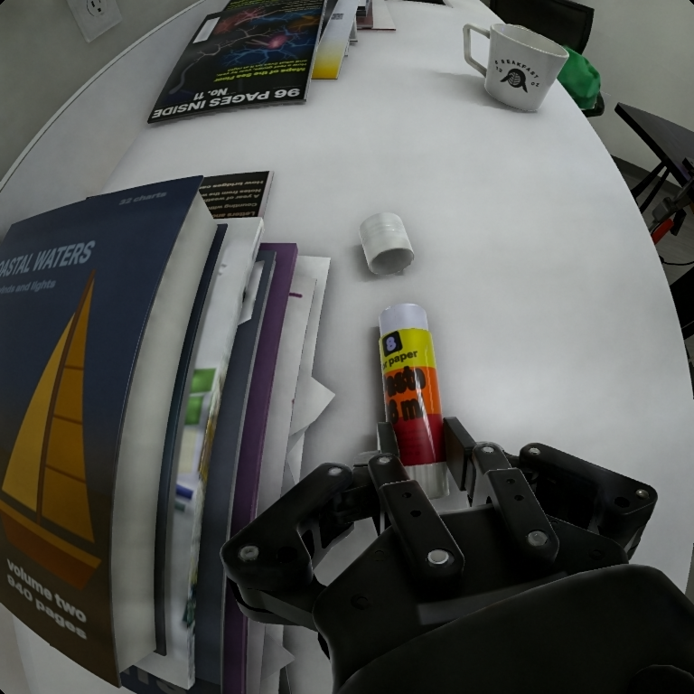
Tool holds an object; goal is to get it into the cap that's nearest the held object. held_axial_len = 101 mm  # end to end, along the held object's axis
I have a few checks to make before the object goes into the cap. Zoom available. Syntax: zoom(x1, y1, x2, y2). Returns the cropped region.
zoom(230, 130, 580, 480)
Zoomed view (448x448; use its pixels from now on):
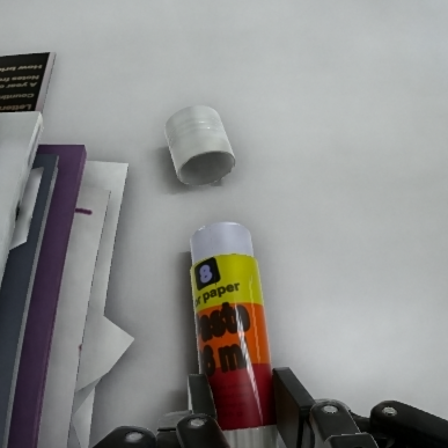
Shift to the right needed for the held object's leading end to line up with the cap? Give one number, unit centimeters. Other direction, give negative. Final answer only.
0.31
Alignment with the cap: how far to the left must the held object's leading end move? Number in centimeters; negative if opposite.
-0.31
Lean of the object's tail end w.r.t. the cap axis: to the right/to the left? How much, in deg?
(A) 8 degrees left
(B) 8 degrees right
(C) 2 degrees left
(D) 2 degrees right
A
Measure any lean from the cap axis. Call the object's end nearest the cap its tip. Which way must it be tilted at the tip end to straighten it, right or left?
left
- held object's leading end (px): (219, 233)
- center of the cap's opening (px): (206, 169)
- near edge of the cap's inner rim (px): (202, 153)
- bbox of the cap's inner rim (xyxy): [179, 151, 233, 184]
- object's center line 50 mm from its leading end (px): (233, 344)
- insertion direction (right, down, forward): [-0.20, -0.92, 0.34]
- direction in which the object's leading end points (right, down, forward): [-0.06, -0.94, 0.33]
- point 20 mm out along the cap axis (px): (218, 204)
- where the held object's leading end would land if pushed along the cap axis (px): (200, 170)
